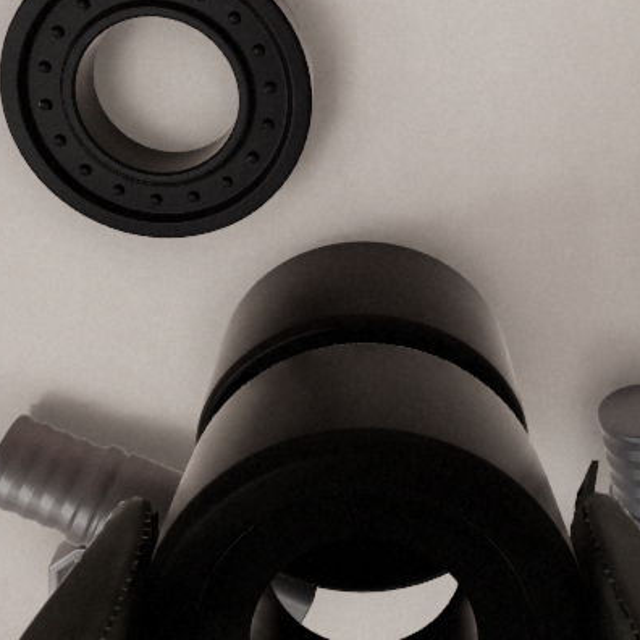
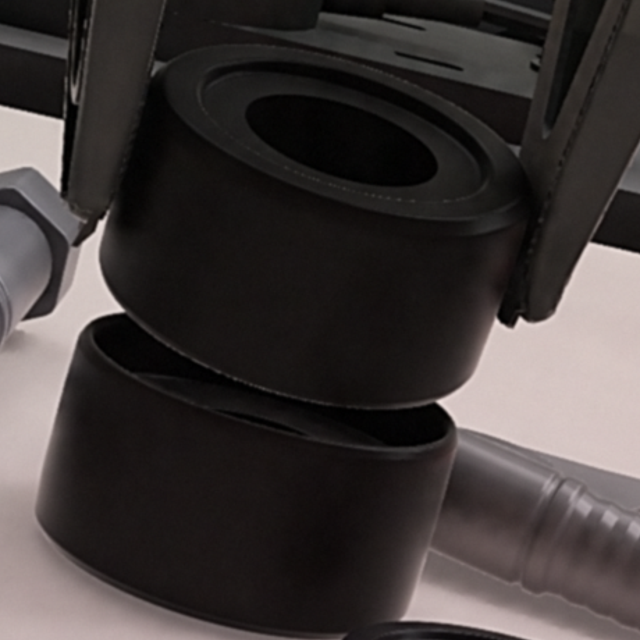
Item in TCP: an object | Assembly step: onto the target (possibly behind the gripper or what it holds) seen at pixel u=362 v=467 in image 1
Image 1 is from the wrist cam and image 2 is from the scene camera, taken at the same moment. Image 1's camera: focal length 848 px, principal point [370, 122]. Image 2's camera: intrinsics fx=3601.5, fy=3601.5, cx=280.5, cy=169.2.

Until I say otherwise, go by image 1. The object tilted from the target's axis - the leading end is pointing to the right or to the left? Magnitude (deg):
0 deg

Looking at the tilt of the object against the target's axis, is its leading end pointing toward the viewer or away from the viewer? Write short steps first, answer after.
If it were straight, the object would be seen about 44° from end-on
It's seen about 32° from end-on
Its back end leans 44 - 32 = 12° toward the viewer, so its leading end points away from the viewer
=> Away
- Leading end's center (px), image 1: [365, 512]
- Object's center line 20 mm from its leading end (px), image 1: [363, 630]
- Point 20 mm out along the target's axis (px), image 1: [362, 595]
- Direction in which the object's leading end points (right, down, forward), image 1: [0.00, -0.14, 0.99]
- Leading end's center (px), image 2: [286, 310]
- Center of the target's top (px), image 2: [270, 377]
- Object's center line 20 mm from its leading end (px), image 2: [337, 154]
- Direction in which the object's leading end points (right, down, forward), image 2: [-0.28, 0.88, 0.38]
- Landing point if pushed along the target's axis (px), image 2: [268, 376]
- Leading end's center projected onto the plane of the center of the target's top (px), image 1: [365, 466]
